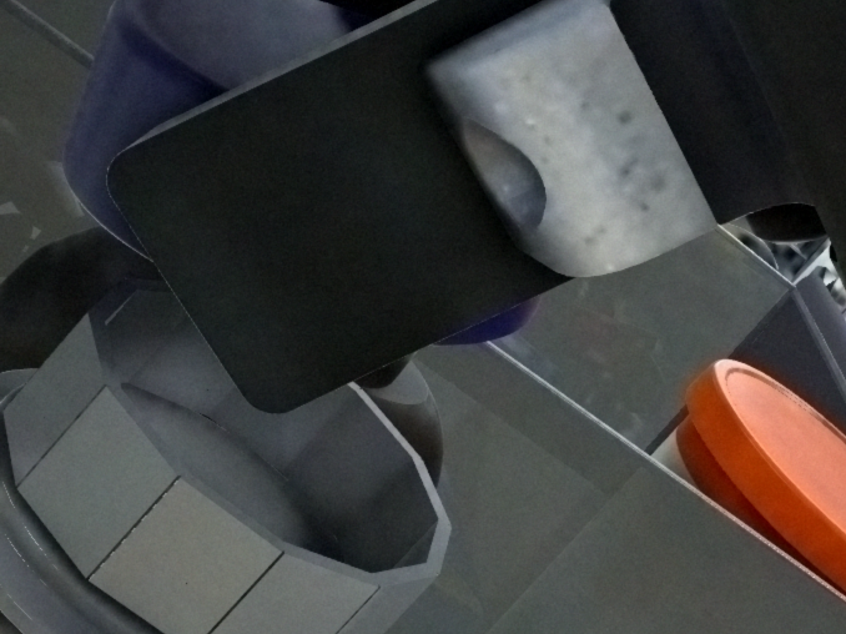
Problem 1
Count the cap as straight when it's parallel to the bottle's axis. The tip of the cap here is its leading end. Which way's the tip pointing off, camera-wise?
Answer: Away from the camera.
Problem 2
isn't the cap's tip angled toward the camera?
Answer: no
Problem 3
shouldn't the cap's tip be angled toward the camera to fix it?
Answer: yes
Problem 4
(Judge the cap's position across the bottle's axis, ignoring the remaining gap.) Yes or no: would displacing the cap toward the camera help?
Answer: Yes
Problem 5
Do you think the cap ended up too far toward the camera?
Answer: No
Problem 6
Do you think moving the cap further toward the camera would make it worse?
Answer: No
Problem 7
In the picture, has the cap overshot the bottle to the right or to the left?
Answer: It has overshot to the left.
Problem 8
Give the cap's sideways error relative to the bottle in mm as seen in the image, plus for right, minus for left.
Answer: -8.8 mm
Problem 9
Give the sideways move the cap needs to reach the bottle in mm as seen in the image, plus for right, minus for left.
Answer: +8.8 mm
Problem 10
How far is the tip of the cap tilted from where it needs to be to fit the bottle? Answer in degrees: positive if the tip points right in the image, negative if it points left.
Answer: +19°
